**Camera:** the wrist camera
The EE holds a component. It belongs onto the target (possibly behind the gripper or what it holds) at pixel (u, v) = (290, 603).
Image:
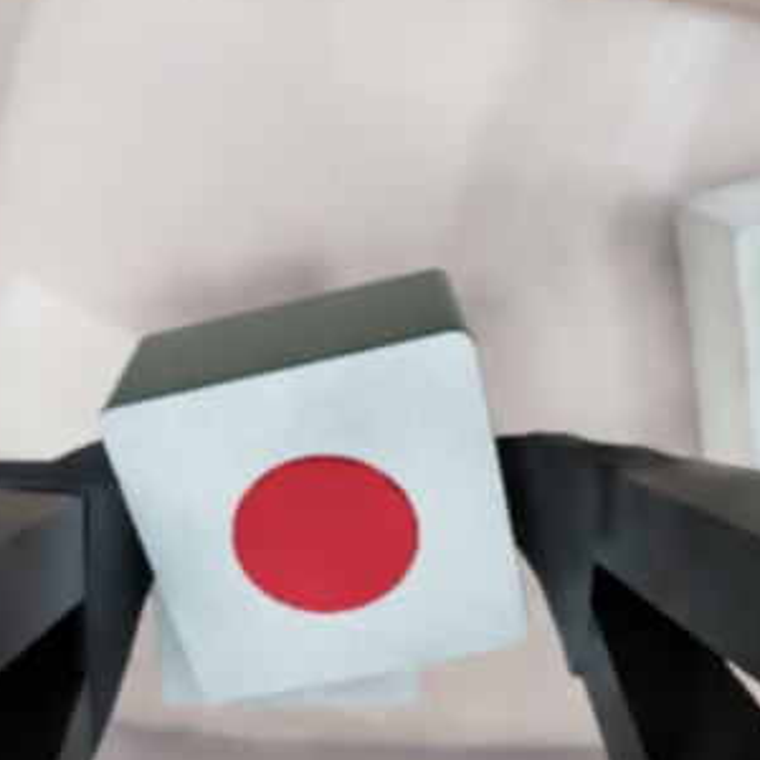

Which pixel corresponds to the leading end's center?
(326, 444)

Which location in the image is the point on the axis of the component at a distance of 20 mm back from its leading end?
(325, 532)

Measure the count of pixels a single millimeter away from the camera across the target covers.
6.2

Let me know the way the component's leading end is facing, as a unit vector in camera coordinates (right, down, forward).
[-0.03, -0.33, 0.94]

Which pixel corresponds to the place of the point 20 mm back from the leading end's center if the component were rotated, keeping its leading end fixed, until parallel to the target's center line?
(336, 528)

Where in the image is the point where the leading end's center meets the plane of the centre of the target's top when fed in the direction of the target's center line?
(325, 434)

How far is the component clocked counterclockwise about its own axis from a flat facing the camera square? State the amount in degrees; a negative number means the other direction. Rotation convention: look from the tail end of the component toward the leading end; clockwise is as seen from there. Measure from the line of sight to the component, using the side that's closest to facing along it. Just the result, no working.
+15

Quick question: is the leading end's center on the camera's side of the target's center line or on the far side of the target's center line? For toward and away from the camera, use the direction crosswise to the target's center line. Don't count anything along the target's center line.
camera's side

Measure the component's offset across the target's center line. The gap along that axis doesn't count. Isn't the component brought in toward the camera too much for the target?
Yes

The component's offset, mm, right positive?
5.6 mm

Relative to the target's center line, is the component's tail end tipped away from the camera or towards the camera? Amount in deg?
away, 1°

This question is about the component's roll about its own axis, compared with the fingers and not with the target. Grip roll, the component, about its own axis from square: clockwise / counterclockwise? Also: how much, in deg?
counterclockwise, 13°

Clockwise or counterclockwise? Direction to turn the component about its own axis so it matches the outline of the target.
clockwise

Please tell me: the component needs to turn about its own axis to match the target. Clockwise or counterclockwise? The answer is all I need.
clockwise
